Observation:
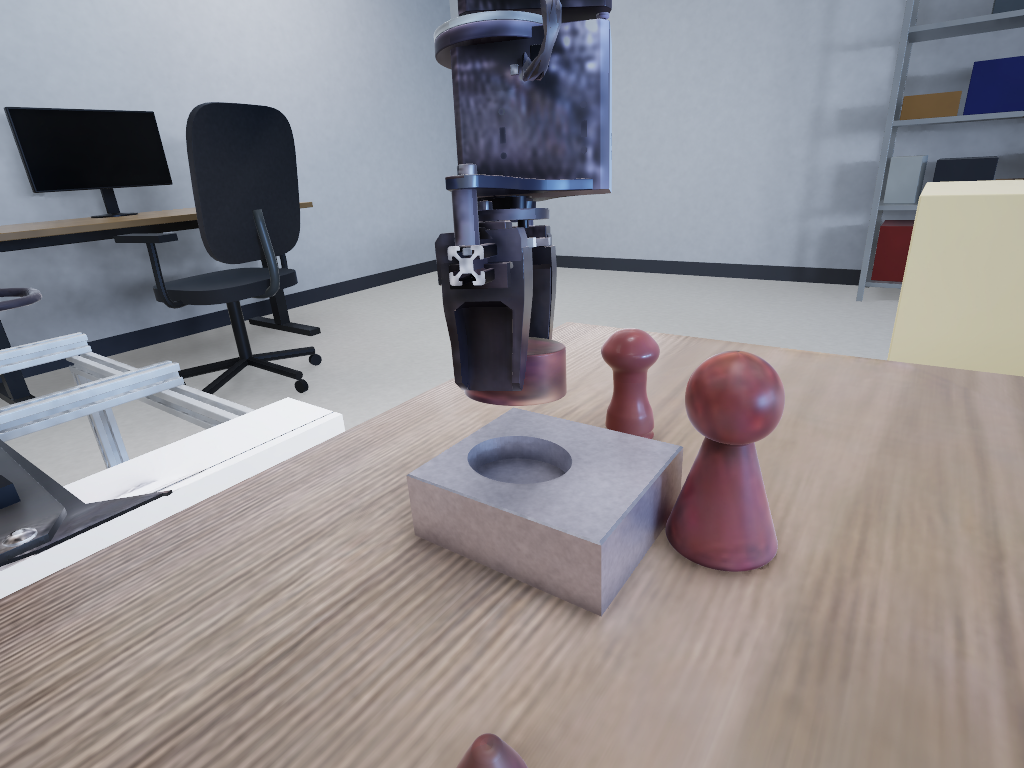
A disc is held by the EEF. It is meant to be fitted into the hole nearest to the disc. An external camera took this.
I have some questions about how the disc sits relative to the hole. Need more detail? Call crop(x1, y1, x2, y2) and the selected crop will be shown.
crop(430, 340, 620, 530)
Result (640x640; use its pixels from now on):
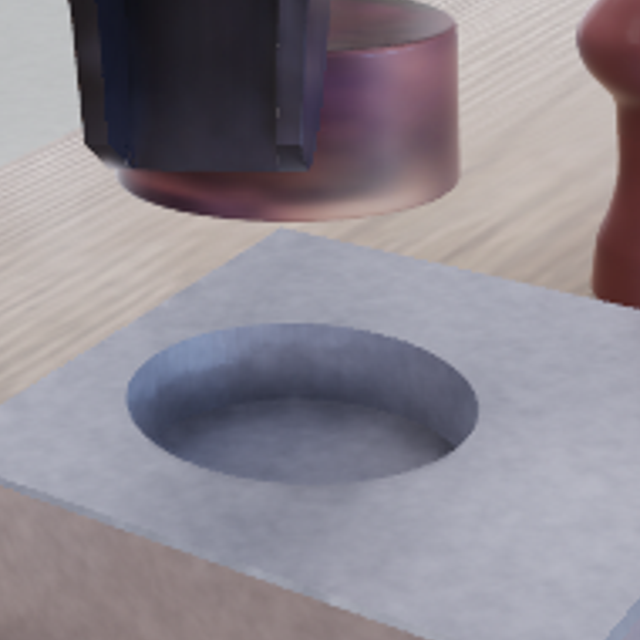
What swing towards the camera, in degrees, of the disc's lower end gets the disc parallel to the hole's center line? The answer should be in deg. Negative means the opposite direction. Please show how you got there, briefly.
If it were straight, the disc would be seen about 68° from end-on
It's seen about 74° from end-on
Its upper end leans 74 - 68 = 6° further from the camera, so its lower end points nearer to the camera
Answer: -6
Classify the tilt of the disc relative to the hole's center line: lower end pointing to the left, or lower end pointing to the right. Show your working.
Lower end at x=285, y=177
10 mm back along its center line: x=282, y=90
If it were straight, that would be at x=279, y=92
The difference has a component of 2.4 px to the right
At about 9.13 px/mm, that's 2.4 / 9.13 = 0.3 mm
Its upper end leans asin(0.3 / 10) = 2° that way, so its lower end points to the left
Answer: Left
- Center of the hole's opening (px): x=299, y=397
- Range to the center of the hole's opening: 22.2 cm
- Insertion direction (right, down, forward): [0.06, 0.93, 0.36]
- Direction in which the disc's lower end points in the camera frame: [0.03, 0.96, 0.27]
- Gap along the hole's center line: 27.7 mm
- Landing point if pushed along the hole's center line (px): x=298, y=396
